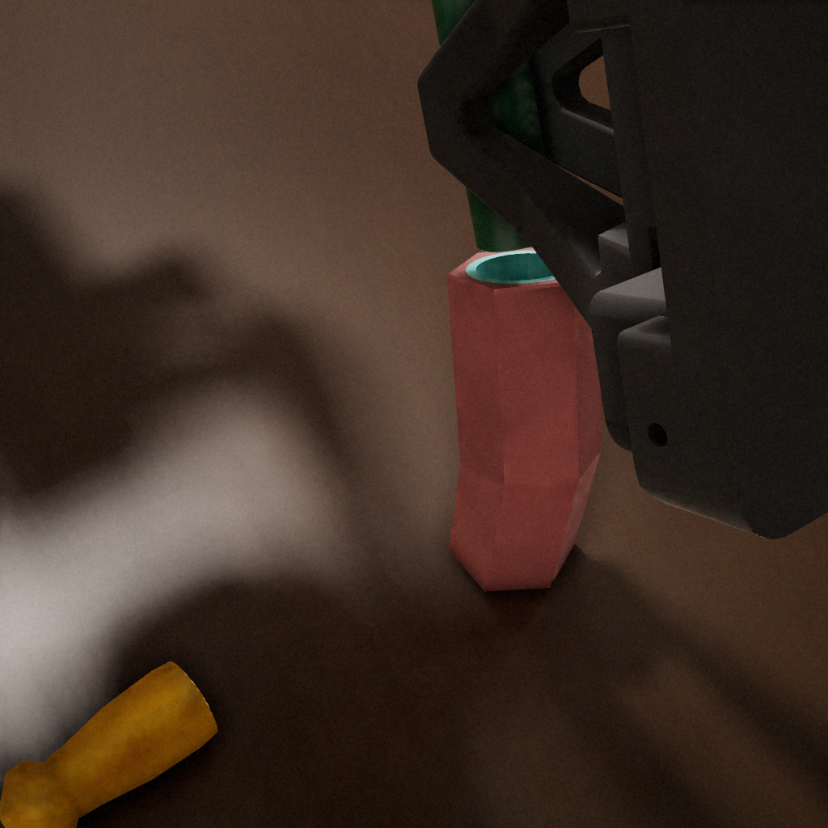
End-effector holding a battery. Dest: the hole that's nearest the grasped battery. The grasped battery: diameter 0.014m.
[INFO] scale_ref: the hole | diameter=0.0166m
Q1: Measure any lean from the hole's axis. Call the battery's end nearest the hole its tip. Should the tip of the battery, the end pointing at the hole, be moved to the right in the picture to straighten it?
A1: No

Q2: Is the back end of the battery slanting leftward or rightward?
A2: It slants leftward.

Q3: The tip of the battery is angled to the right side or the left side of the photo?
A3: It is angled to the right side.

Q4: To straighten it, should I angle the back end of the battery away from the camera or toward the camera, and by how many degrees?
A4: Toward the camera, 3 degrees

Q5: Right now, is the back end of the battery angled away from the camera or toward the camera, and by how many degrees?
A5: Away from the camera, 3 degrees

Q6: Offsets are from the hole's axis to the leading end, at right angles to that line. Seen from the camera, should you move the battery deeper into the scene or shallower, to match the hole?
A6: Deeper

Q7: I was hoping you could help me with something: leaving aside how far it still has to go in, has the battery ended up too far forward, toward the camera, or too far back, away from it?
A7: forward

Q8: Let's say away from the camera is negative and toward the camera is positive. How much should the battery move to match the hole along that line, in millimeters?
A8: -2.5 mm

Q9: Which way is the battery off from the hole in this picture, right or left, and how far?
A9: Left, 0.7 mm

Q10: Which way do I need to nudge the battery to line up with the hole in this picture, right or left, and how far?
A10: Right, 0.7 mm

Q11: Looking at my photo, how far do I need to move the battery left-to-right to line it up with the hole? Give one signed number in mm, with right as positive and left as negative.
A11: +0.7 mm
